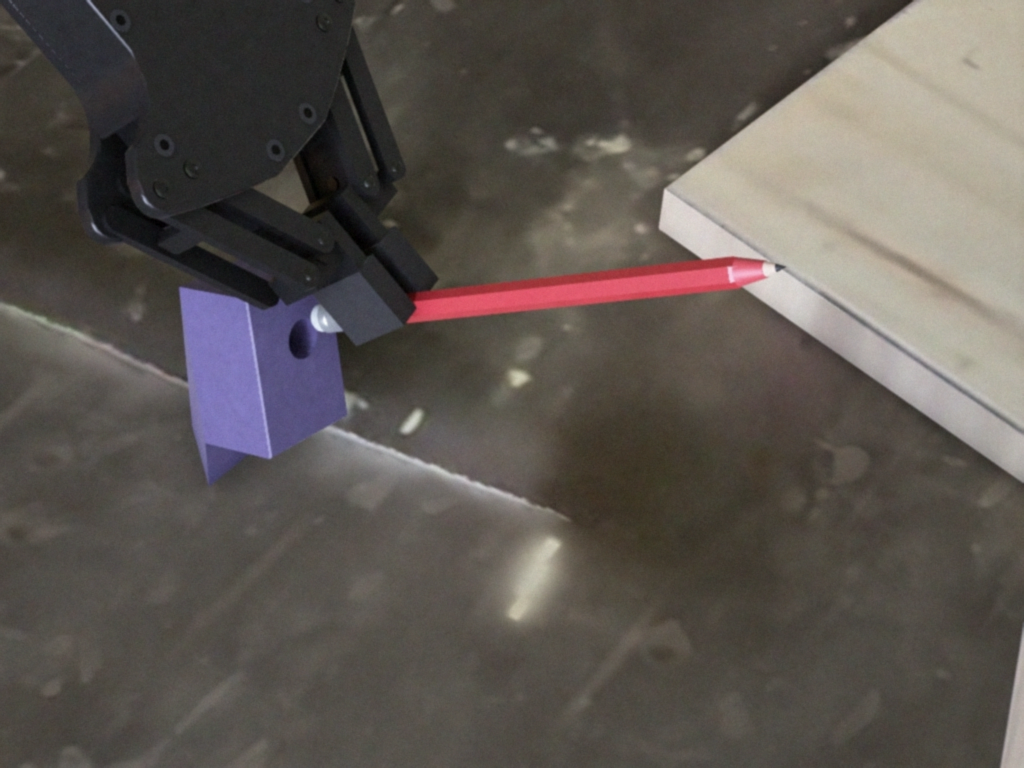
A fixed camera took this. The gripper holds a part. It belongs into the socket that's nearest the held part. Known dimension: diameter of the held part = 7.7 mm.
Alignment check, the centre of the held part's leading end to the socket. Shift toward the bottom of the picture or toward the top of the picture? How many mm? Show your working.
Leading end at [317, 318], socket at [303, 338]
Gap along the axis ≈ 7.4 mm
Pushed straight in, it lands at [295, 313]
Its miss has a component of 23.1 px toward the top of the picture
Scale that way ≈ 4.05 px/mm
Offset = 23.1 / 4.05 = 5.7 mm
Final answer: 5.7 mm down

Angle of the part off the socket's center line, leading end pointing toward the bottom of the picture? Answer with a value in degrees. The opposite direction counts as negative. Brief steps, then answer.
Leading end at [317, 318]
50 mm back along its center line: [481, 300]
If it were straight, that would be at [477, 348]
The difference has a component of 48.3 px toward the top of the picture
At about 4.33 px/mm, that's 48.3 / 4.33 = 11.2 mm
Its back end leans asin(11.2 / 50) = 13° that way, so its leading end points toward the bottom of the picture
Final answer: 13

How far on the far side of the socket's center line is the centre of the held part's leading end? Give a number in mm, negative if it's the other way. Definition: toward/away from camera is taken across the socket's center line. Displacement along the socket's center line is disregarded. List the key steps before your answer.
Leading end at [317, 318], socket at [303, 338]
Gap along the axis ≈ 7.4 mm
Pushed straight in, it lands at [295, 313]
Its miss has a component of 12.1 px nearer to the camera
Scale that way ≈ 2.73 px/mm
Offset = 12.1 / 2.73 = 4.4 mm
Final answer: -4.4

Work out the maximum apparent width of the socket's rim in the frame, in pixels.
42

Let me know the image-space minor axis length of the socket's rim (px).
28

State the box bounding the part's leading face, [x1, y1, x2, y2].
[308, 304, 326, 331]

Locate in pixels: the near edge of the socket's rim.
[289, 336]

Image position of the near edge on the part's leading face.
[308, 316]

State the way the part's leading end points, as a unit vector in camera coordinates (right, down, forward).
[-0.81, 0.07, 0.59]

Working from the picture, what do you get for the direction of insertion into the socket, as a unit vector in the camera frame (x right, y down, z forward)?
[-0.79, -0.16, 0.60]
